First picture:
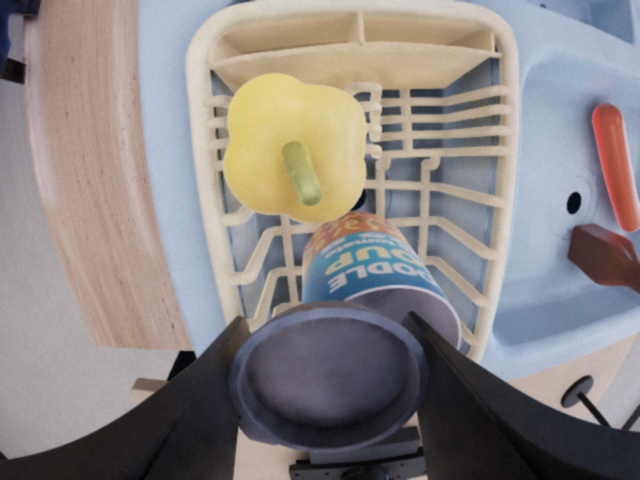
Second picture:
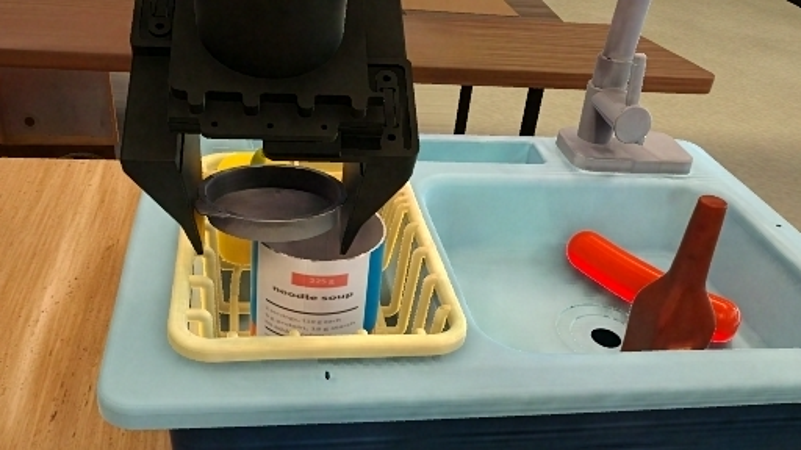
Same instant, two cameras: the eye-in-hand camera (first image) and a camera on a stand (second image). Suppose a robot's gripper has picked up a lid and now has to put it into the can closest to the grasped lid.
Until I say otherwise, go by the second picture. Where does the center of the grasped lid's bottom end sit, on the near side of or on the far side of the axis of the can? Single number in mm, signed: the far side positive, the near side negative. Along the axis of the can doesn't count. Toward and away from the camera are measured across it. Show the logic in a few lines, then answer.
The second picture: leading end at [273, 213], can at [319, 225]
The first picture: leading end at [328, 372], can at [384, 355]
Let g be the gap along the axis, d the offset away from the second picture's camera, and s the offset to the right in the second picture
s ≈ -21.4 mm
In the second picture it looks 4.1 mm out along the axis: 0.86 g + 0.51 d + 0.02 s = 4.1
In the first picture it looks 0.4 mm out along the axis: 0.71 g - 0.66 d + 0.25 s = 0.4
Solving: g = 6.4 mm, d = -1.9 mm
Answer: -1.9
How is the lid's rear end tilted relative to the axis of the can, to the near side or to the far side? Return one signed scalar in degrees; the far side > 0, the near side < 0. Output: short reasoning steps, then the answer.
Leading end at [273, 213]
10 mm back along its center line: [273, 193]
If it were straight, that would be at [273, 194]
The difference has a component of 1.1 px to the far side
At about 1.07 px/mm, that's 1.1 / 1.07 = 1.0 mm
Its rear end leans asin(1.0 / 10) = 6° that way, so its leading end points to the near side
Answer: 6
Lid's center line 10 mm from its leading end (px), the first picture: [329, 391]
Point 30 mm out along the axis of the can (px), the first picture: [403, 418]
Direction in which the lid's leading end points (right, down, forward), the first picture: [-0.02, -0.28, 0.96]
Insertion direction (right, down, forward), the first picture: [-0.04, -0.37, 0.93]
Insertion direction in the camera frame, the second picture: [-0.11, 0.86, 0.50]
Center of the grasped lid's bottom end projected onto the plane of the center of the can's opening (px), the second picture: [272, 225]
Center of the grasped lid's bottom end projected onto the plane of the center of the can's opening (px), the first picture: [327, 361]
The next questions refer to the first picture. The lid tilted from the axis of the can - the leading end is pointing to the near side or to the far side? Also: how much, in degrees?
Far side, 6°
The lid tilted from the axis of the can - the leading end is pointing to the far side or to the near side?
Far side
